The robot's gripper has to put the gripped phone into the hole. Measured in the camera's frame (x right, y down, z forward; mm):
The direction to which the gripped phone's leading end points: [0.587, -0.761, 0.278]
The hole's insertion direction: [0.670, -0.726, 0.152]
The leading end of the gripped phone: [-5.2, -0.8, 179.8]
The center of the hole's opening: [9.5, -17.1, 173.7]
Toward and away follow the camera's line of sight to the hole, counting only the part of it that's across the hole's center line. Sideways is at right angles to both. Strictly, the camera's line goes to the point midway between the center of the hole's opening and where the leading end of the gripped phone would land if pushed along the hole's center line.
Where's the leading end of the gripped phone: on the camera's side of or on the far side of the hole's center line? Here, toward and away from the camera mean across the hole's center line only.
Far side
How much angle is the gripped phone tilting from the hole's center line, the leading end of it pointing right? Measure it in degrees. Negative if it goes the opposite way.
-5
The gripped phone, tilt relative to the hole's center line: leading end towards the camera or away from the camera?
Away
